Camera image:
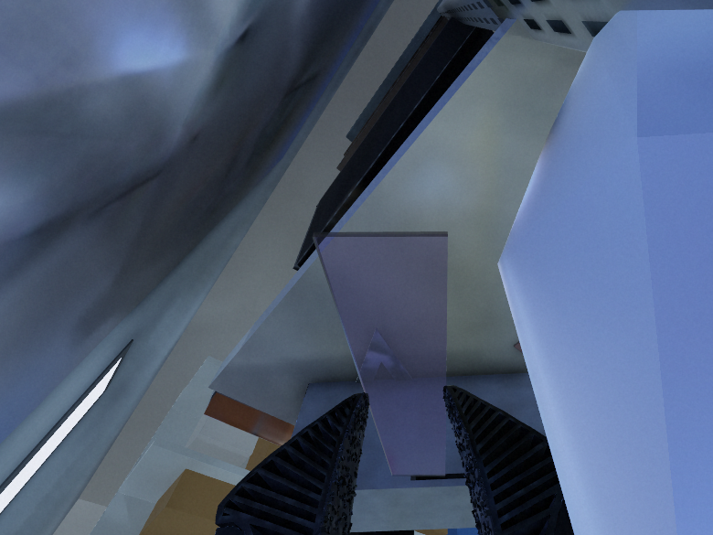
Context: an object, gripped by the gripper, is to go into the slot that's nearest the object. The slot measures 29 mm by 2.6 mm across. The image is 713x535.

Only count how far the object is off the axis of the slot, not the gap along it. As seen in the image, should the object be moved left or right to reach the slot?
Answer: Right
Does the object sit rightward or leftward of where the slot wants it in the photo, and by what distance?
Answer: Leftward, 12.3 mm
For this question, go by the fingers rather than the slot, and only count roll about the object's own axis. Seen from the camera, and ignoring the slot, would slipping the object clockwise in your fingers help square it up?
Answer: No
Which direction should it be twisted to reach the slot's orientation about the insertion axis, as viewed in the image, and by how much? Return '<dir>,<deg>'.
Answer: counterclockwise,2
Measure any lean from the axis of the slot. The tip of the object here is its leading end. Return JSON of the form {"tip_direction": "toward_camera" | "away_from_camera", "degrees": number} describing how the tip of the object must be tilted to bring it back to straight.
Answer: {"tip_direction": "toward_camera", "degrees": 13}
